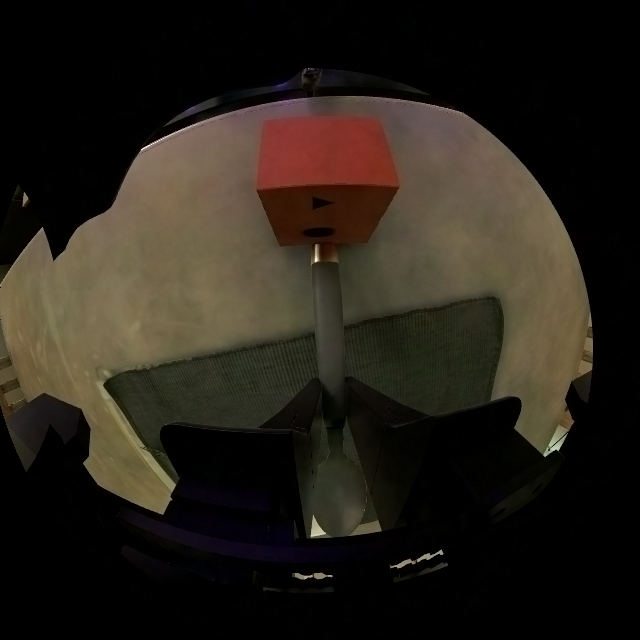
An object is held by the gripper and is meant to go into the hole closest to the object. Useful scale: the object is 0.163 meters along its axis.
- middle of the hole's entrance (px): [318, 232]
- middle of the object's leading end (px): [323, 245]
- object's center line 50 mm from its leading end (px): [329, 335]
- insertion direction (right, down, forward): [-0.06, -1.00, 0.05]
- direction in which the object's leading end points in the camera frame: [-0.05, -0.98, 0.20]
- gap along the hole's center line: 6 mm
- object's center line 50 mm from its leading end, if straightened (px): [329, 336]
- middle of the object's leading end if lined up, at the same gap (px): [319, 243]
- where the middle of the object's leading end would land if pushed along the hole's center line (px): [322, 235]

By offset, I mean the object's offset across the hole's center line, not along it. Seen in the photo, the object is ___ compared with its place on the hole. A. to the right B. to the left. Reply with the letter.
A

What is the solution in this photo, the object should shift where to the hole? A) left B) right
A

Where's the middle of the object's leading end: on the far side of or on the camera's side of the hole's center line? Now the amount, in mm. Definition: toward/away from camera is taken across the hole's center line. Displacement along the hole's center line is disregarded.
far side, 4 mm

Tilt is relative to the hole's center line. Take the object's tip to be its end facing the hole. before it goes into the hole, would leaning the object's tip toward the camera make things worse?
no

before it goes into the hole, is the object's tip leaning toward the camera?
no
